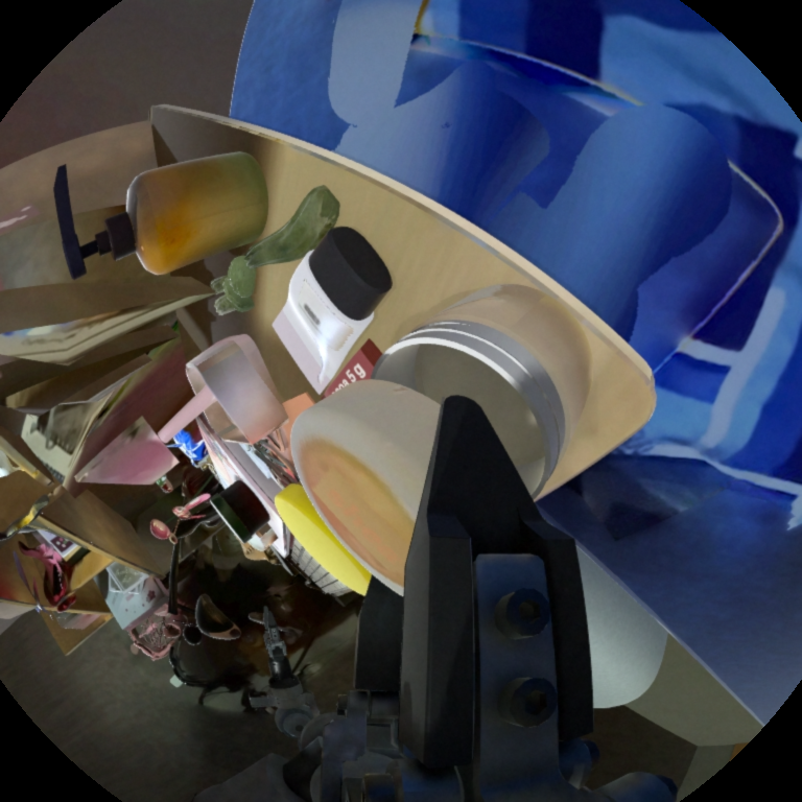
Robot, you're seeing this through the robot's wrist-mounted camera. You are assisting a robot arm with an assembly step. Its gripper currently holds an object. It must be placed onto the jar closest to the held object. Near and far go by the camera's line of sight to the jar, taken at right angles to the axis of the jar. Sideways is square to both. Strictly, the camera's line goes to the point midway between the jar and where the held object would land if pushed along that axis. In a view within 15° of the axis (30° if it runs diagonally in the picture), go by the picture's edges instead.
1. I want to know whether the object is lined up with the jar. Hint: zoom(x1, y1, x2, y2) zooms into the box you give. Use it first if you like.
zoom(260, 280, 620, 640)
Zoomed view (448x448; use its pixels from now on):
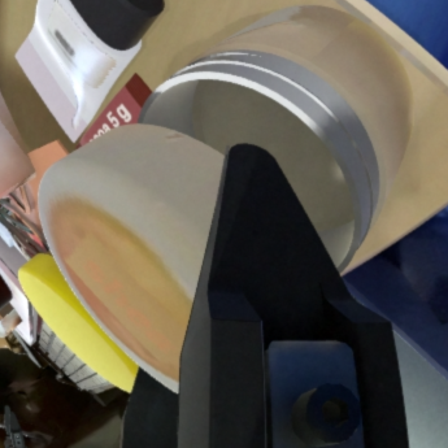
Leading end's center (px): [190, 265]
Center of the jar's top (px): [234, 196]
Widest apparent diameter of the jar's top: 261 px
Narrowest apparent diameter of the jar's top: 176 px
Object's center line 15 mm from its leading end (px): [144, 309]
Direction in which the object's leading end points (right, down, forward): [0.65, -0.46, 0.61]
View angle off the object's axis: 60.7 deg
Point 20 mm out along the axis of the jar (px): [183, 250]
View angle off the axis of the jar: 50.4 deg
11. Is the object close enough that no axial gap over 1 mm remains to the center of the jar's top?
No
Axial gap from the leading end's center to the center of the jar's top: 18 mm
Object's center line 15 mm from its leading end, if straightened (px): [147, 312]
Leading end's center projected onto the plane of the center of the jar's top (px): [233, 218]
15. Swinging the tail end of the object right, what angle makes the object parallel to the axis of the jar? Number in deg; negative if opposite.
+3.1
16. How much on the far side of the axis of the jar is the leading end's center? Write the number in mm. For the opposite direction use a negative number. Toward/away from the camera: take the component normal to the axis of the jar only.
+7
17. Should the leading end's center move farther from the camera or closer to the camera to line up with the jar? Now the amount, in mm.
Closer, 7 mm
